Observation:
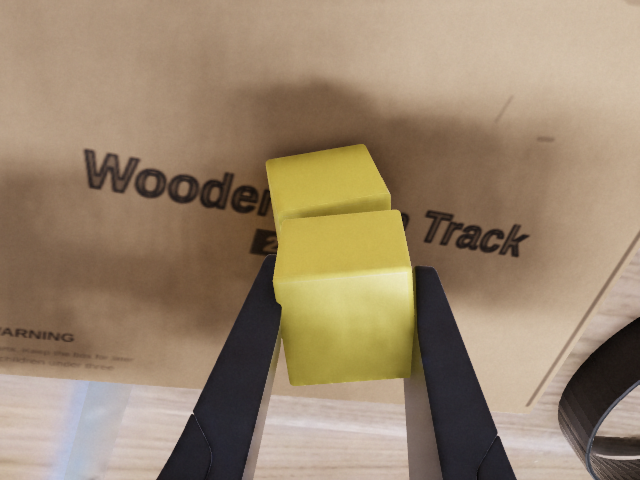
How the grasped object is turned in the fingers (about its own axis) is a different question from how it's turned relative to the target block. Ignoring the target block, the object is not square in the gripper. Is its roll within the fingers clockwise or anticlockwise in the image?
Anticlockwise
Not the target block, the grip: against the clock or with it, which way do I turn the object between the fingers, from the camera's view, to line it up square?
with
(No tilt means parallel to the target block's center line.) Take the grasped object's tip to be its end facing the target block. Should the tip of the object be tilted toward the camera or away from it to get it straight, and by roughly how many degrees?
Toward the camera, 11°
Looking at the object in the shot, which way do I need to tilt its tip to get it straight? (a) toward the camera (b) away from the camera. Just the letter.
a
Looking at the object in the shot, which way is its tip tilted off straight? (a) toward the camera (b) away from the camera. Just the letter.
b
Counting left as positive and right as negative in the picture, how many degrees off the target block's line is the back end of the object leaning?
9°
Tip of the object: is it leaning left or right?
Right.
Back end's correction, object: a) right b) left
a
